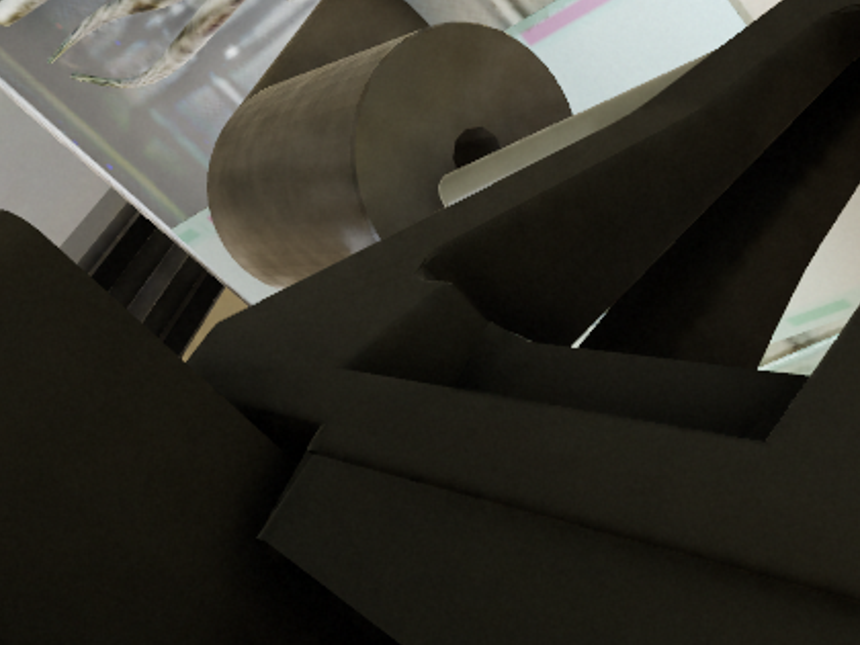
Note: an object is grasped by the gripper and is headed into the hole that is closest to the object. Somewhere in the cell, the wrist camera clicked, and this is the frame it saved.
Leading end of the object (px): (448, 197)
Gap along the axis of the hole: 2.1 mm
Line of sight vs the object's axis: 64 degrees
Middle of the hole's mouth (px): (478, 155)
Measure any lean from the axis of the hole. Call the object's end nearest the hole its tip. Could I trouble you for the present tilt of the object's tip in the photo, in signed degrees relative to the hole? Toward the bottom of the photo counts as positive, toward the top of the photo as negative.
+15°
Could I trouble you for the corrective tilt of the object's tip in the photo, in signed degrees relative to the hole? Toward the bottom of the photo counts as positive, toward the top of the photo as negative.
-15°
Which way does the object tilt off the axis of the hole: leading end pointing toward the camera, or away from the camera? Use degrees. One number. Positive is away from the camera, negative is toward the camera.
-31
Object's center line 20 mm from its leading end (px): (588, 133)
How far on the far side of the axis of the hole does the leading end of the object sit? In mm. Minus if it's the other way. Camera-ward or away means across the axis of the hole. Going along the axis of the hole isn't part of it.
-6.7
